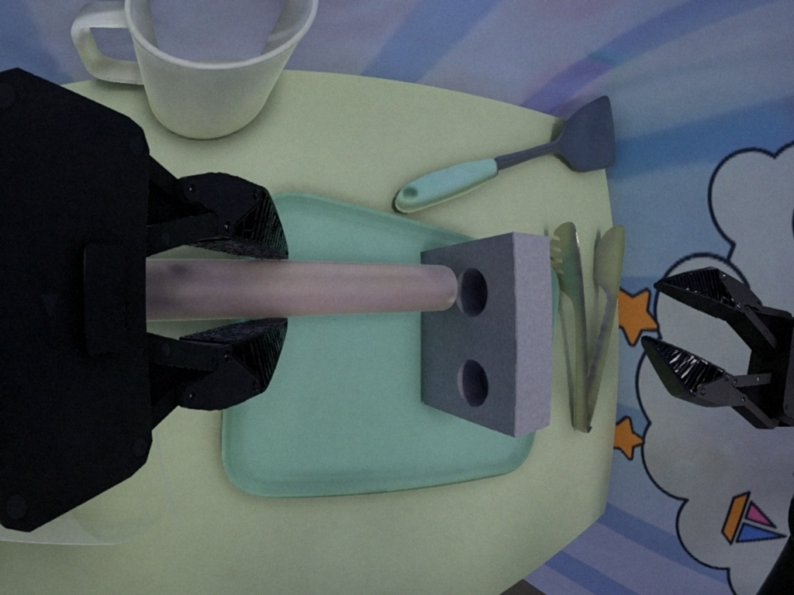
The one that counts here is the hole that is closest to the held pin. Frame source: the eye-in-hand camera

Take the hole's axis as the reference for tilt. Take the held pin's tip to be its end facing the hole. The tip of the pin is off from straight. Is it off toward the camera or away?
away
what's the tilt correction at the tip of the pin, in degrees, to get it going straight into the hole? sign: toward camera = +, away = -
+4°
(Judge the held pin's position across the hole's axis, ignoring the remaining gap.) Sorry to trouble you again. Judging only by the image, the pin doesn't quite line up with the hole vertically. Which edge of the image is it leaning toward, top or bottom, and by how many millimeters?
Top, 3.4 mm
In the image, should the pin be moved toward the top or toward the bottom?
Bottom
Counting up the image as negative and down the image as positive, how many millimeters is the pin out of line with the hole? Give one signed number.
-3.4 mm
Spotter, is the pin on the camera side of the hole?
No
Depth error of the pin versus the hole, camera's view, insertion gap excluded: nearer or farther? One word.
farther
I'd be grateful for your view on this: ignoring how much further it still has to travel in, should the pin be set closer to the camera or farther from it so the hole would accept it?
closer
